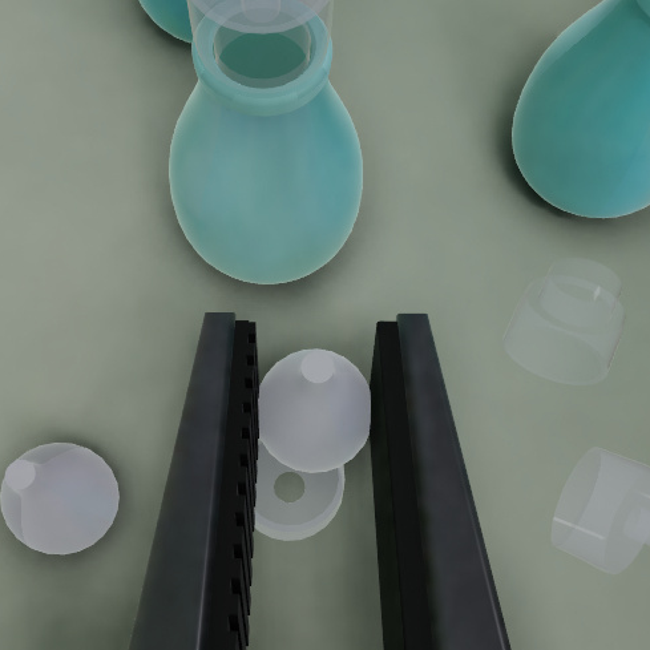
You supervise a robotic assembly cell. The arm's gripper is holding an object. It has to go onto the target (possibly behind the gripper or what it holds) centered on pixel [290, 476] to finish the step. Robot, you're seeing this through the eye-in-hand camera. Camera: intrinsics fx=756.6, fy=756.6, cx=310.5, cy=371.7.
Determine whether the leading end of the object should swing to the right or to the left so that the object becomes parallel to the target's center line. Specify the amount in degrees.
1° left
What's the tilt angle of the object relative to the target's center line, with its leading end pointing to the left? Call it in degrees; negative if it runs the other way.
-1
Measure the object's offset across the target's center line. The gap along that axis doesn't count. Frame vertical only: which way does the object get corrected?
Toward the bottom
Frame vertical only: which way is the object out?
Toward the top
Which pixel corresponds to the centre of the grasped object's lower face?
[313, 416]
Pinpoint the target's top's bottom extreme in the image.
[289, 532]
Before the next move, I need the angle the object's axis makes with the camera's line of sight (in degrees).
15
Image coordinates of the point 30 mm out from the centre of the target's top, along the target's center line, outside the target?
[292, 435]
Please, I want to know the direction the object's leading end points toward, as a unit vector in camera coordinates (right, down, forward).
[-0.02, 0.32, 0.95]
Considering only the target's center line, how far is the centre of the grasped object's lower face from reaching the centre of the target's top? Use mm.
Can't tell exactly from nearly end-on: roughly 0 to 11 mm. A side view would help.
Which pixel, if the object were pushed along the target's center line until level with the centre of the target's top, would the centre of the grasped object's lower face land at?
[312, 426]
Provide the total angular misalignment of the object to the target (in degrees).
1
